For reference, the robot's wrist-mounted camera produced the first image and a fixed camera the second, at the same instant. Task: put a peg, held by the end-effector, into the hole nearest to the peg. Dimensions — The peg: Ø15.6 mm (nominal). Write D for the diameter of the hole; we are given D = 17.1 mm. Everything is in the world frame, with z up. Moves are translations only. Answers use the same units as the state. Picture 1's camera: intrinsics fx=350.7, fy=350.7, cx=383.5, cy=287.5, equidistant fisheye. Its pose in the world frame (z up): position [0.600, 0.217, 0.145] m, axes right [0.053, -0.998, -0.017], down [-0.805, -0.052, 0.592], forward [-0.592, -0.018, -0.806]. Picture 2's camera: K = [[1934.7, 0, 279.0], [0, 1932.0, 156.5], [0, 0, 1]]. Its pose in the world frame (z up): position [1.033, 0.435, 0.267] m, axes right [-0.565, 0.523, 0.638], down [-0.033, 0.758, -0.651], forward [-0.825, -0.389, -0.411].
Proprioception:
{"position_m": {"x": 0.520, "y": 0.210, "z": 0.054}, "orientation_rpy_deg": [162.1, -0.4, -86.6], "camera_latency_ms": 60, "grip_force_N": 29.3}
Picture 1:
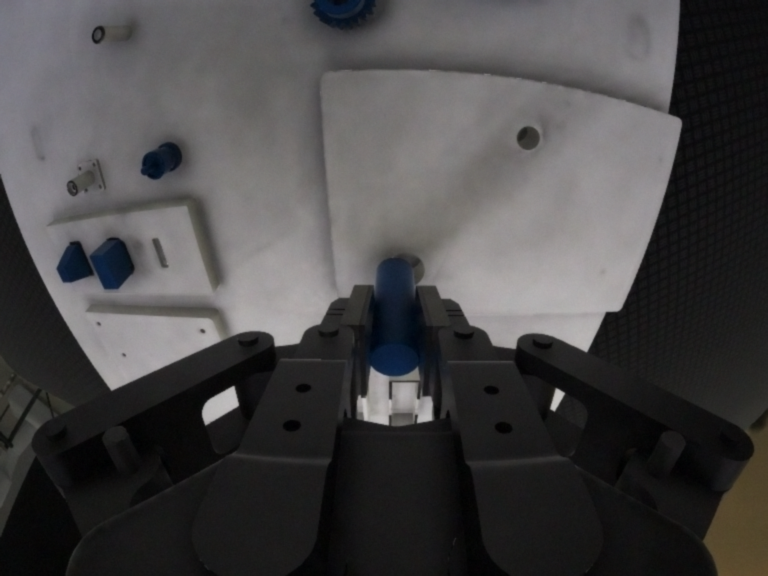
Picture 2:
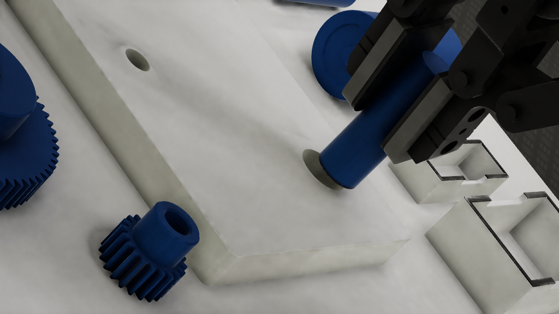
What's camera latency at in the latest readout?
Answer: 60 ms

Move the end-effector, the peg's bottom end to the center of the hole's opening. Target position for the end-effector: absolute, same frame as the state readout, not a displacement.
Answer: {"x": 0.519, "y": 0.206, "z": 0.050}
